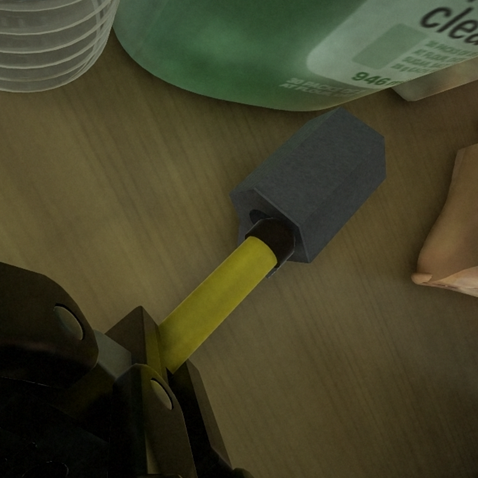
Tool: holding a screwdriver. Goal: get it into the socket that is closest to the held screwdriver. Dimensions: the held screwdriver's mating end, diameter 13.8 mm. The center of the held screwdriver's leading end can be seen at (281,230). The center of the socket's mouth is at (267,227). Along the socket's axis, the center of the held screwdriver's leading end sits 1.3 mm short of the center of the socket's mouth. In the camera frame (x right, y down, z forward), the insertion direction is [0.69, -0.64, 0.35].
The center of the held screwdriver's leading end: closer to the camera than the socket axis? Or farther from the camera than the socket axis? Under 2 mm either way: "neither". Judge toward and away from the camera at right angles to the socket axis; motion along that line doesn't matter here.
closer
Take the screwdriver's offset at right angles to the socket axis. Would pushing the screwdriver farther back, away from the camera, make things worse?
No
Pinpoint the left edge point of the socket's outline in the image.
(250,211)
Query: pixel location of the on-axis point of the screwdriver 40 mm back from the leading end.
(185,329)
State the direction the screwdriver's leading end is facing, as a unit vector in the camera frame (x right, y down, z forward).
[0.69, -0.62, 0.37]
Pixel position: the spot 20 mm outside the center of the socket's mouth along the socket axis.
(225,270)
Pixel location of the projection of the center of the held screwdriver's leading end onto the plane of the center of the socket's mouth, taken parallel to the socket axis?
(284,227)
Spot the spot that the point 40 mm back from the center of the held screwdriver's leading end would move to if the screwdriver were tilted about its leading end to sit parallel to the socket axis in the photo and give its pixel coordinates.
(185,330)
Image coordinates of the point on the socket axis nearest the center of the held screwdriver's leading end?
(264,230)
